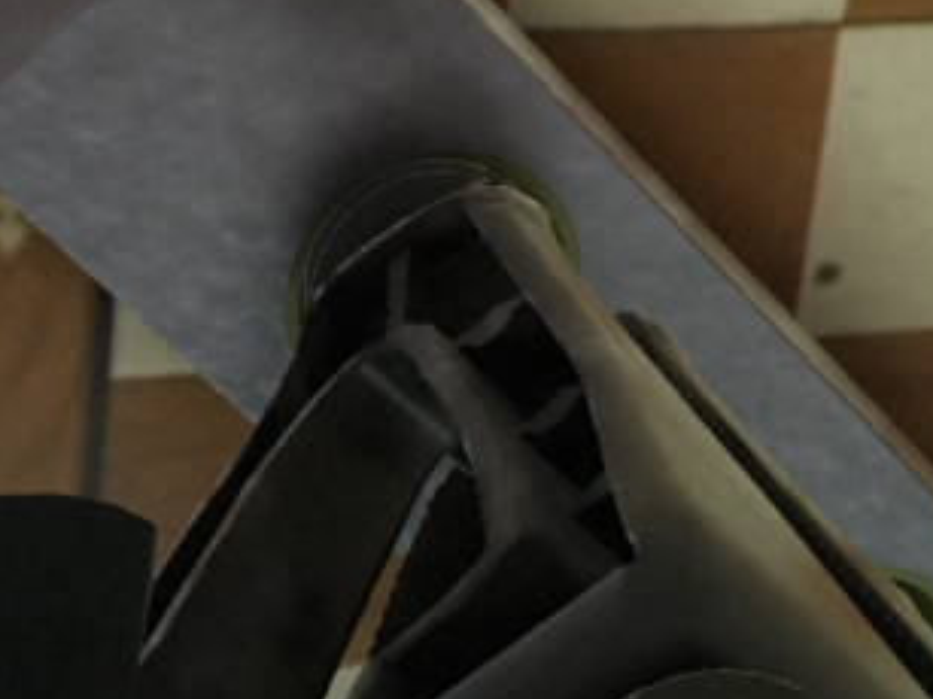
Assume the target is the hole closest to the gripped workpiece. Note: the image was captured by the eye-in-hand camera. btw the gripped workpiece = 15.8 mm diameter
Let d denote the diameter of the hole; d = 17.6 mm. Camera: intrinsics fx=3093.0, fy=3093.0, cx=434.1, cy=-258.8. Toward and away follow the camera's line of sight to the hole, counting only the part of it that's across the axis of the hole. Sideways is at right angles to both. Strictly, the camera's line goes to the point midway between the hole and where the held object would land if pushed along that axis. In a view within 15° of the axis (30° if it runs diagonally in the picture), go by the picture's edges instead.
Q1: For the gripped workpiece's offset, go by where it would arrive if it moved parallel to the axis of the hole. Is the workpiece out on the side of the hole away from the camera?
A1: No
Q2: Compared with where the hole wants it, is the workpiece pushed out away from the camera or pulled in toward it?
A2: Pulled in
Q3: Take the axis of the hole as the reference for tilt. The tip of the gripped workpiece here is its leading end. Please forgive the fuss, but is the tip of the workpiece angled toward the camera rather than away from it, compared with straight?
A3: No
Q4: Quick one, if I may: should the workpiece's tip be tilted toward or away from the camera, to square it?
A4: Toward
